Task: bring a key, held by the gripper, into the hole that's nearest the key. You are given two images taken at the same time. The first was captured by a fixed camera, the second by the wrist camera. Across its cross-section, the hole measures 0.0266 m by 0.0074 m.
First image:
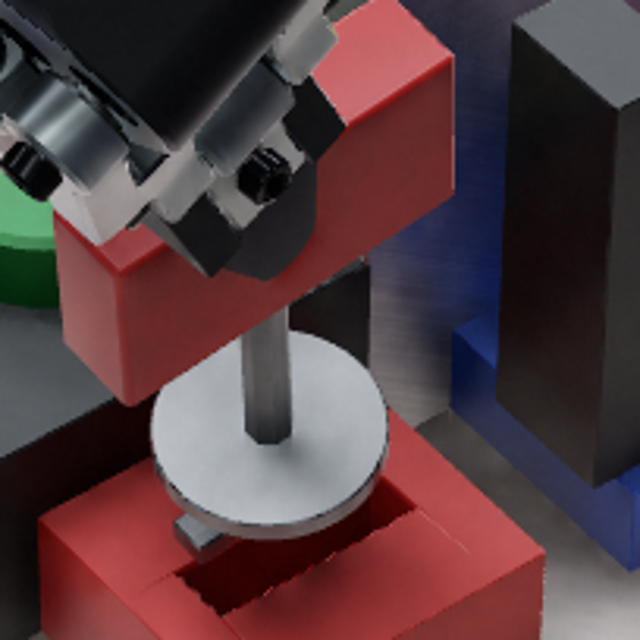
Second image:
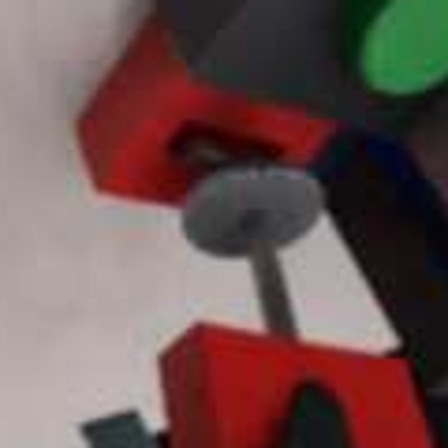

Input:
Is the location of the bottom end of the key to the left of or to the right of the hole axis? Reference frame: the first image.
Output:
Left
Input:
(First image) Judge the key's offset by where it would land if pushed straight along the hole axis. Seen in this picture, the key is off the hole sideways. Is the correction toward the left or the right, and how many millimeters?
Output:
Toward the right, 2.7 mm
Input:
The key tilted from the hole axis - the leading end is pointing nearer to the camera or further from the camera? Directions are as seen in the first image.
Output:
Further
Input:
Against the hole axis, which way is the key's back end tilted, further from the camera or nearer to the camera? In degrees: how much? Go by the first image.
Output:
Nearer, 10°
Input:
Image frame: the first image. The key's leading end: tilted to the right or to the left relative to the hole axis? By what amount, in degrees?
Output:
Right, 2°
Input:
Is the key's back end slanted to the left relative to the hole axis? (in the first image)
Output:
Yes
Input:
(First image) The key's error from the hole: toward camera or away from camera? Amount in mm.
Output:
Away from camera, 1.0 mm.
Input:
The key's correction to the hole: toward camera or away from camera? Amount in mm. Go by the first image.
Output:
Toward camera, 1.0 mm.
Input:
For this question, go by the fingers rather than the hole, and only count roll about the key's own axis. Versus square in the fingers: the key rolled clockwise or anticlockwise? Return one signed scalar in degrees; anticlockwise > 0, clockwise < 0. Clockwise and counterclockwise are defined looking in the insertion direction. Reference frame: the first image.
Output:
-6
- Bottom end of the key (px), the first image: x=273, y=503
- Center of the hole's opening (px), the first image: x=297, y=539
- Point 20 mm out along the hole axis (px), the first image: x=298, y=412
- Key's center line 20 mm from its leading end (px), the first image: x=267, y=399
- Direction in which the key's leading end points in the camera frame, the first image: [0.07, 0.57, 0.82]
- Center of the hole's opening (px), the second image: x=229, y=149
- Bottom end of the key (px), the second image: x=238, y=156
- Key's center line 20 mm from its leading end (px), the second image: x=259, y=239
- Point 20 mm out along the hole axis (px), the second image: x=267, y=225
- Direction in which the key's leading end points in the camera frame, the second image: [-0.14, -0.62, 0.77]
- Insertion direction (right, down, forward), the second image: [-0.31, -0.58, 0.75]
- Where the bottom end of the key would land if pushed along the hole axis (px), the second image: x=230, y=139
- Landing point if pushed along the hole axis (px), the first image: x=272, y=532
